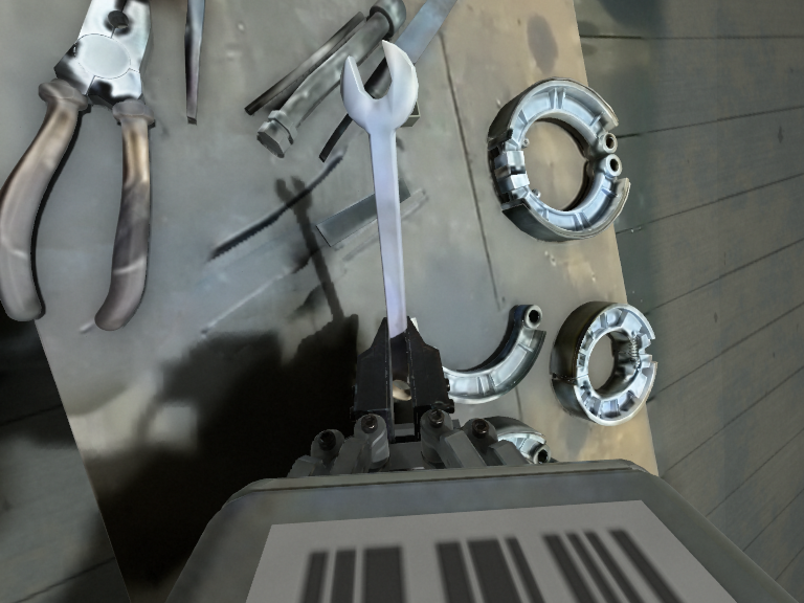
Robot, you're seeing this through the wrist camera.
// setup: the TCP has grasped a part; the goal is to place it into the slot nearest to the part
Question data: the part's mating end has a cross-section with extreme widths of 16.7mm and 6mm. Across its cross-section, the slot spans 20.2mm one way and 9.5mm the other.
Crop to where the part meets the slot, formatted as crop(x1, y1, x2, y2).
crop(290, 260, 520, 490)
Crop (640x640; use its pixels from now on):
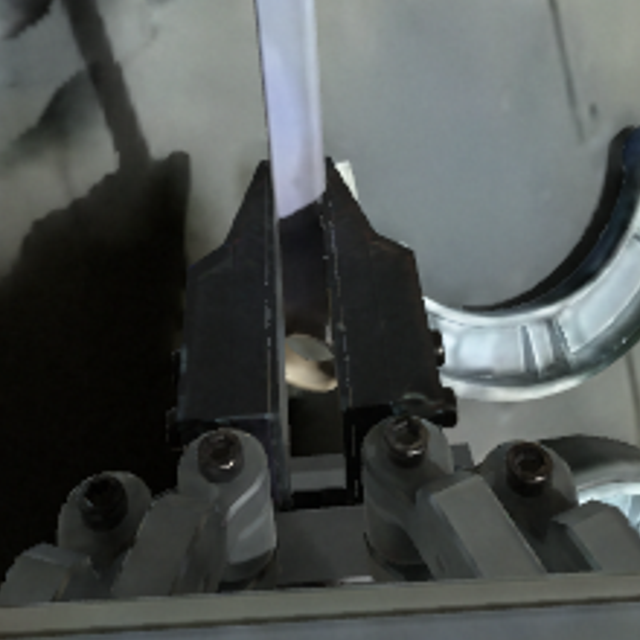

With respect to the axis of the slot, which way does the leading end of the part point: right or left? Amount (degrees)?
0°

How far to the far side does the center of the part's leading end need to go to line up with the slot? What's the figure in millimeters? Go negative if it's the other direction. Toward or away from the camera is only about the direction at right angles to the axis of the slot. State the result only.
-2

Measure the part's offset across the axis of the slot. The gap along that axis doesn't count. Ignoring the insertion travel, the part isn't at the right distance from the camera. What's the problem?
It's too far from the camera.

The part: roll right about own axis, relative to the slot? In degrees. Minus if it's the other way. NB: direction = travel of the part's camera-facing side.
-18

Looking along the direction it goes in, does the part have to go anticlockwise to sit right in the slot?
Yes

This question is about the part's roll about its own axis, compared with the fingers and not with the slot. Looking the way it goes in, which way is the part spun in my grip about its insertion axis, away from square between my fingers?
Clockwise

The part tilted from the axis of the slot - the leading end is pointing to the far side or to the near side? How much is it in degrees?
9° to the far side

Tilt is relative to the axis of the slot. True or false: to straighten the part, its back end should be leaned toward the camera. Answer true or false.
false
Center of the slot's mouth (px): (319,489)
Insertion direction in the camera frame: [0.07, 0.91, 0.40]
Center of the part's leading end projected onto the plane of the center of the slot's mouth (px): (319,483)
